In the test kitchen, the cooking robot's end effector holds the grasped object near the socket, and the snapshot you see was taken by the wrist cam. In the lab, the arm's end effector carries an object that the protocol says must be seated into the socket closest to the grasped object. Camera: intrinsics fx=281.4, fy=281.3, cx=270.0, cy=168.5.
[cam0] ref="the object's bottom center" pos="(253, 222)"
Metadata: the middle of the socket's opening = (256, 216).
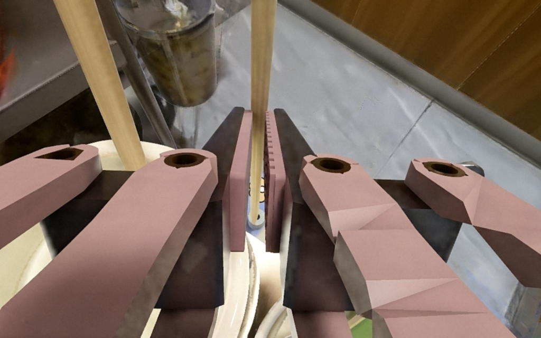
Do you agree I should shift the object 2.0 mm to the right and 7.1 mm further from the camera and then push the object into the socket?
Not yet. Tilt the object's rear end 2° nearer to the camera, pivoting on its bottom. Then make that move, and push it straight in.
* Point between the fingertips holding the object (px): (258, 136)
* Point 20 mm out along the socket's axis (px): (257, 209)
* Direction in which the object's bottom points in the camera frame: [-0.07, 0.47, 0.88]
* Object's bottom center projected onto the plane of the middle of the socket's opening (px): (253, 224)
